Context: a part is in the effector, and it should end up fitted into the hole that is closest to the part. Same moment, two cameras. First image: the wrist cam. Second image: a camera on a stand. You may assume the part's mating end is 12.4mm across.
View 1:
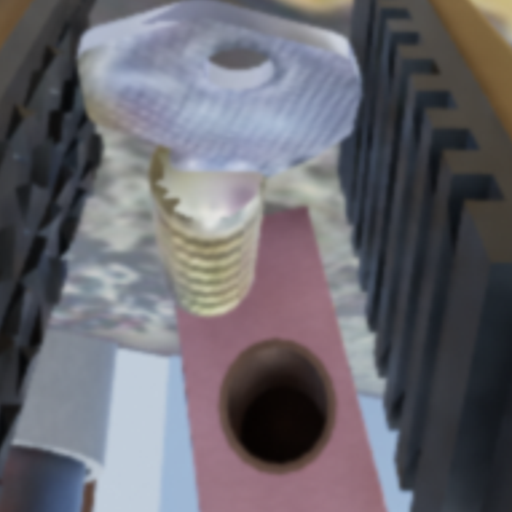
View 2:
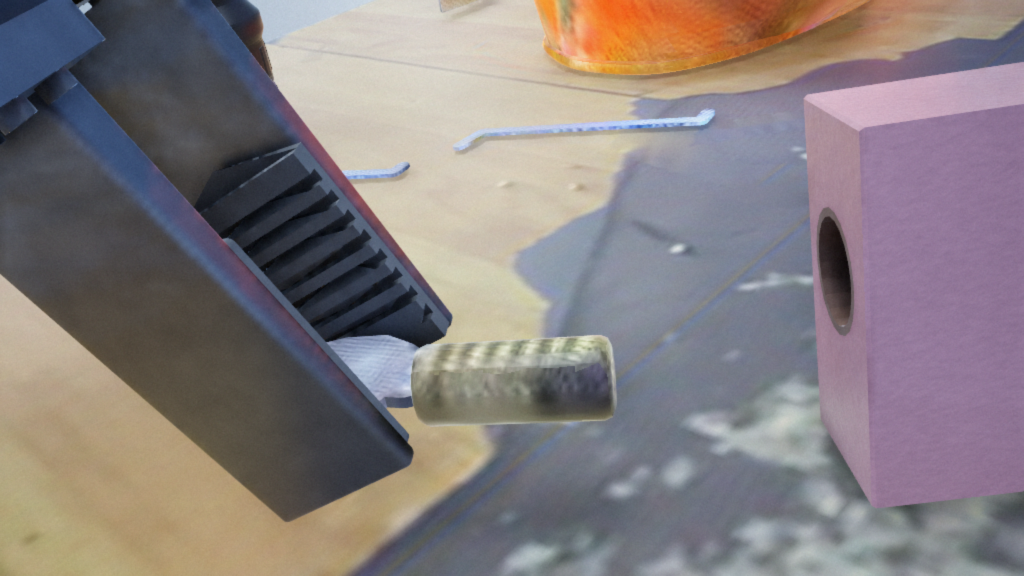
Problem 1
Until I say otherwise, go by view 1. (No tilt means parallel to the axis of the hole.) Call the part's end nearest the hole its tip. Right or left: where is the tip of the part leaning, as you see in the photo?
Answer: left
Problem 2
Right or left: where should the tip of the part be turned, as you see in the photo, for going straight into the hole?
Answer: right
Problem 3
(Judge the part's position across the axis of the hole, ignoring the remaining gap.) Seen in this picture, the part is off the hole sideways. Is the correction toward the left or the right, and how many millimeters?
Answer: Toward the right, 7 mm
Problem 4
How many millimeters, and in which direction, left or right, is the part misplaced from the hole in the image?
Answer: 7 mm, left
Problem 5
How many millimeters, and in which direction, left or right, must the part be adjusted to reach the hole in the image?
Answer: 7 mm, right
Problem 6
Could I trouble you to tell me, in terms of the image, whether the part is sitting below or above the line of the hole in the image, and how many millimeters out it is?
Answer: Above, 8 mm
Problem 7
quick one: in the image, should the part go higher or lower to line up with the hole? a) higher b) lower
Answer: b
